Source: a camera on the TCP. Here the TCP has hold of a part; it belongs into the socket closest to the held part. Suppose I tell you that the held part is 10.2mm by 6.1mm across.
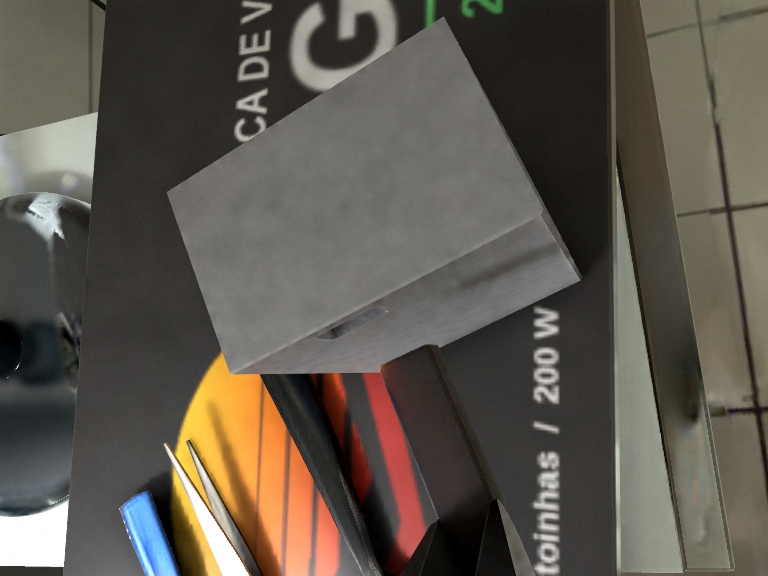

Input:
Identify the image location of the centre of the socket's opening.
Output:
(353, 324)
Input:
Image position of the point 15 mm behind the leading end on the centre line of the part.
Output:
(441, 437)
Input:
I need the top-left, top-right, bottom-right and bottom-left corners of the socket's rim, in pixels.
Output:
(314, 337), (374, 307), (390, 311), (333, 339)
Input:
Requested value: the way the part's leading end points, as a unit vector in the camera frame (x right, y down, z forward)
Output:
[-0.37, -0.90, 0.25]
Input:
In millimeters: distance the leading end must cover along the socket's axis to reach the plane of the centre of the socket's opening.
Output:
8 mm
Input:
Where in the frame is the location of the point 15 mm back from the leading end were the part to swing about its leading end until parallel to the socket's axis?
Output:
(442, 436)
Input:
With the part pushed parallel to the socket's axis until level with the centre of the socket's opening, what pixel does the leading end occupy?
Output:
(389, 312)
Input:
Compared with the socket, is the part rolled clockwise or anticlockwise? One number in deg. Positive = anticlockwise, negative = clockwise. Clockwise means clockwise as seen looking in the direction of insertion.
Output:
+2
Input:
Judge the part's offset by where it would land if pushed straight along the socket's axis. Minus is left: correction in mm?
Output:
-7 mm
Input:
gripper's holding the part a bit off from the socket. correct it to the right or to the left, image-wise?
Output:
to the left
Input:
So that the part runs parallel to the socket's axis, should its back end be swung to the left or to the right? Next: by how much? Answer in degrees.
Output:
Right, 1°
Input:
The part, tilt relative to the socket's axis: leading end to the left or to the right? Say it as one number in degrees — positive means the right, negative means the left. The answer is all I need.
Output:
+1
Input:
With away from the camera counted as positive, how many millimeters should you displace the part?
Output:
-2 mm
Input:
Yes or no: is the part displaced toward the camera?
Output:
No
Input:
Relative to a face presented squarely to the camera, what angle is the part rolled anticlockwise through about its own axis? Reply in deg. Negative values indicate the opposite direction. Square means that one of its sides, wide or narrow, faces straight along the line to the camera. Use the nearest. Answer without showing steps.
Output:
+18
